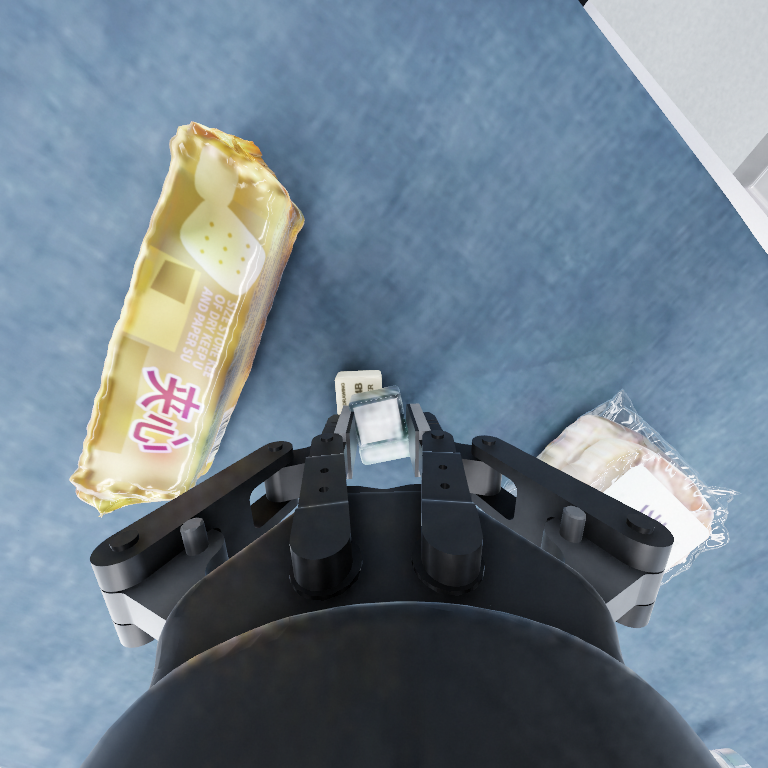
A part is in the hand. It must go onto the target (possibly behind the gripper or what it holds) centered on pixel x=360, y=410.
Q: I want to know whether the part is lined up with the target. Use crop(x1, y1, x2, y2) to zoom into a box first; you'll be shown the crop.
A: crop(310, 320, 450, 460)
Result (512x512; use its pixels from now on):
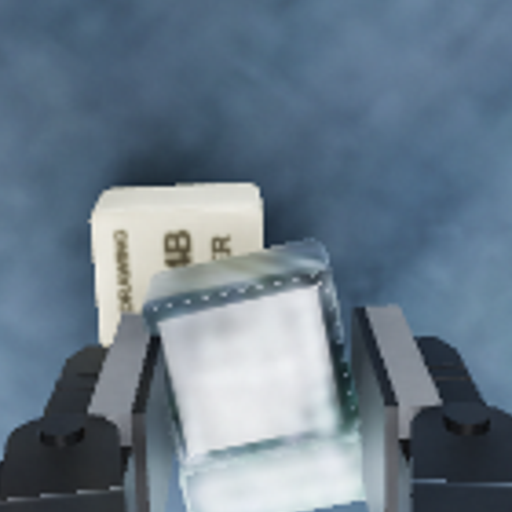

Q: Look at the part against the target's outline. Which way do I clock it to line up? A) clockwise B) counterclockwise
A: A

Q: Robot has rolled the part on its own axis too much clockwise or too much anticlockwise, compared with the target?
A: anticlockwise

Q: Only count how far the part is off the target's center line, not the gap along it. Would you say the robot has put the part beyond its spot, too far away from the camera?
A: Yes
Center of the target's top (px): (183, 332)
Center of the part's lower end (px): (259, 360)
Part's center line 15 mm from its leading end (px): (260, 402)
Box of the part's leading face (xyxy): [145, 233, 367, 479]
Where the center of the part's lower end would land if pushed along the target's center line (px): (258, 354)
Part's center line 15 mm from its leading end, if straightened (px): (262, 401)
